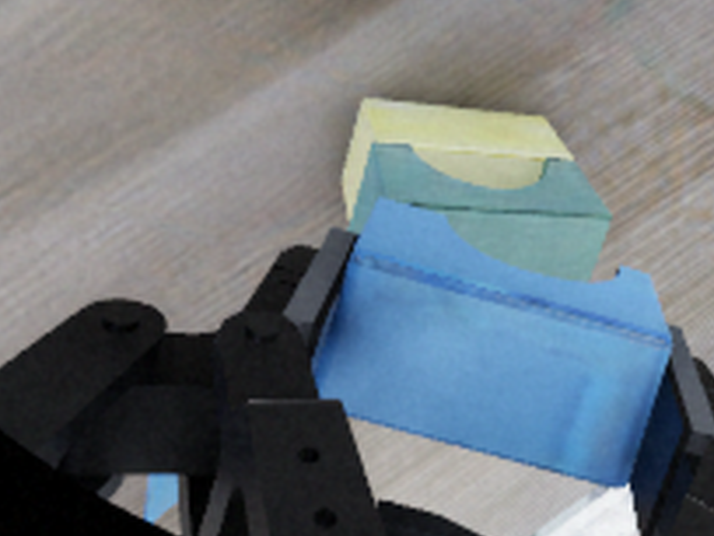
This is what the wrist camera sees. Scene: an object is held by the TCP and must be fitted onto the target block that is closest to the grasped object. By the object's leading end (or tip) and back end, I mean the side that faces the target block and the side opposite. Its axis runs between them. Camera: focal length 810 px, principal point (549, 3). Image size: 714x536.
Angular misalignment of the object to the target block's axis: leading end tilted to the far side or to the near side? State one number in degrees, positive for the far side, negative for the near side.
+20

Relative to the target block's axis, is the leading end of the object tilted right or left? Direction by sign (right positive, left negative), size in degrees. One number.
+10

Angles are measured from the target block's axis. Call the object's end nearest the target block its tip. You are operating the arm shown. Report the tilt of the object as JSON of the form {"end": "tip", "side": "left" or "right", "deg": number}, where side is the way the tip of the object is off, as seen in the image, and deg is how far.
{"end": "tip", "side": "right", "deg": 10}

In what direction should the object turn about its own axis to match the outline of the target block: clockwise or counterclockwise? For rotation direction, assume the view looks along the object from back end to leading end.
counterclockwise

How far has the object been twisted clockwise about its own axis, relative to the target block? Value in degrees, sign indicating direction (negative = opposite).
+4

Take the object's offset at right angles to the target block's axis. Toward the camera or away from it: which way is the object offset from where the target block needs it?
Toward

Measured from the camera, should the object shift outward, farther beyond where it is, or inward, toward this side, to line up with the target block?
Outward
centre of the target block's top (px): (491, 260)
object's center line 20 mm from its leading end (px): (494, 347)
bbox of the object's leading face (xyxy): [338, 195, 650, 401]
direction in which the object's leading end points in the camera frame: [-0.05, -0.08, 1.00]
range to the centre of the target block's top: 21.5 cm
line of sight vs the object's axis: 25°
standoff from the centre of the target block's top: 0.027 m
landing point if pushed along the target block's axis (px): (466, 228)
